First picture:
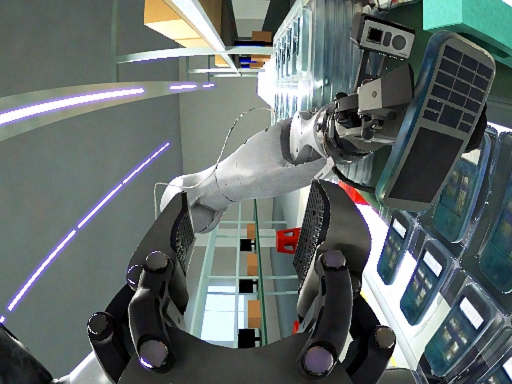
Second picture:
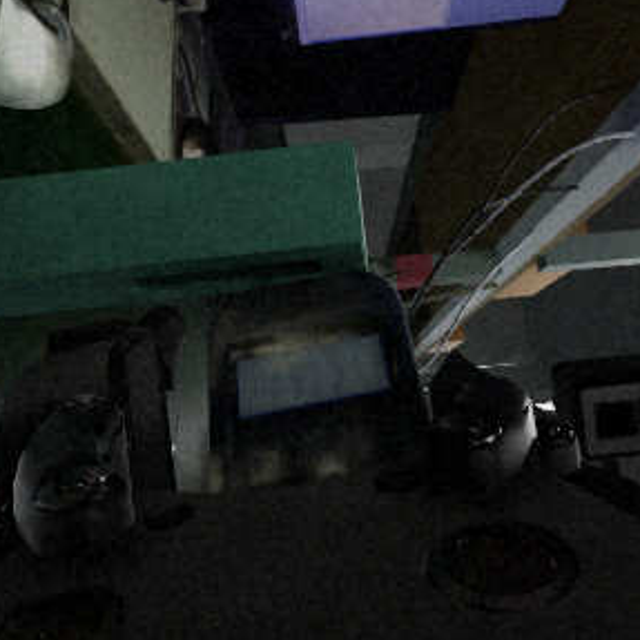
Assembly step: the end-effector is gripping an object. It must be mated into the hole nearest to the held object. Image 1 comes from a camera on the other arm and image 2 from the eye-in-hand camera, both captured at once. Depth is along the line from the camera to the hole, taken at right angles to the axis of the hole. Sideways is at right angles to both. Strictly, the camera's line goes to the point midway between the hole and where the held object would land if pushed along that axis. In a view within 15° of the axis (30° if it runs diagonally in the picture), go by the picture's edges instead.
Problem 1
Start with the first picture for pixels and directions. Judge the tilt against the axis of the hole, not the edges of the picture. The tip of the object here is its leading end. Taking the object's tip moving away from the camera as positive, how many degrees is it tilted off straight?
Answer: -7°
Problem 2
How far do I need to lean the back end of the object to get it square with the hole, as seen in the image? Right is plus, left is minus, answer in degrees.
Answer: 14°
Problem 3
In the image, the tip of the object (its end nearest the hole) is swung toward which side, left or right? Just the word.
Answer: right
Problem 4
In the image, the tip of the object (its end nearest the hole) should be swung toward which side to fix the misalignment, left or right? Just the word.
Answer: left
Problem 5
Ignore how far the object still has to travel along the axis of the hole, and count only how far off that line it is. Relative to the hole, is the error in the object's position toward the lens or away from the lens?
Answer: Toward the lens
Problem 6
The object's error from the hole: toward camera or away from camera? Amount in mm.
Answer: Toward camera, 18.6 mm.
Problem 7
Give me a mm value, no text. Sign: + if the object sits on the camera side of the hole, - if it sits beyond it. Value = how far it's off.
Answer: 18.6
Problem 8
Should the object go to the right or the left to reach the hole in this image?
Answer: The right
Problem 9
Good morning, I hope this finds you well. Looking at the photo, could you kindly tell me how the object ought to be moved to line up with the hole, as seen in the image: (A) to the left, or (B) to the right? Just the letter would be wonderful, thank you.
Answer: B
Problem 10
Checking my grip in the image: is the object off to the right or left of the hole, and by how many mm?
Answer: Left, 11.4 mm
